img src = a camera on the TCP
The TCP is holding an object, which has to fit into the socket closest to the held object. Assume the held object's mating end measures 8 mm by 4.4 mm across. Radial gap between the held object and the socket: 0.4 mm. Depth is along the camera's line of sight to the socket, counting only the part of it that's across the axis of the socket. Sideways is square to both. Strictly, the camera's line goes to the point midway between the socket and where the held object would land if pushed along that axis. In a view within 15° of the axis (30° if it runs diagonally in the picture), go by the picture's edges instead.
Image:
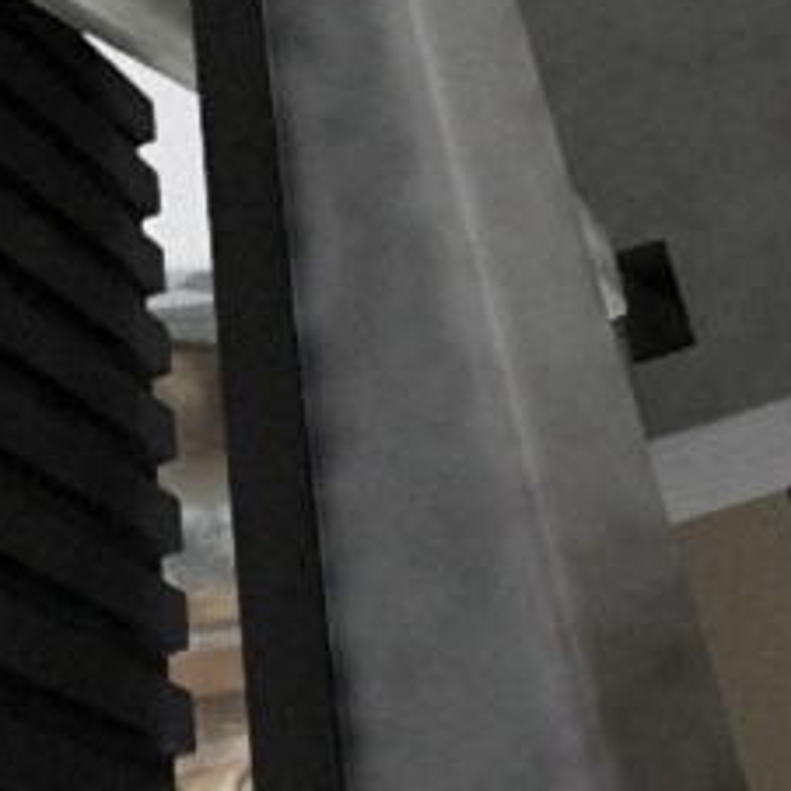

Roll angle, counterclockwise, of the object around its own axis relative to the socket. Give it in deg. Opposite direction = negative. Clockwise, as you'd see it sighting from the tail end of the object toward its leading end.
-1
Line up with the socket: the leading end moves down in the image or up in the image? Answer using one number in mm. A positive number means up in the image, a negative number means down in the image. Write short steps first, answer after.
Leading end at [601, 278], socket at [648, 301]
Gap along the axis ≈ 11.9 mm
Pushed straight in, it lands at [647, 306]
Its miss has a component of 5.2 px down in the image
Scale that way ≈ 12.94 px/mm
Offset = 5.2 / 12.94 = 0.4 mm
Final answer: 0.4
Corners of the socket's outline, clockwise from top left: [601, 257], [663, 236], [696, 345], [632, 366]
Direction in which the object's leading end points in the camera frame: [0.41, 0.42, 0.81]
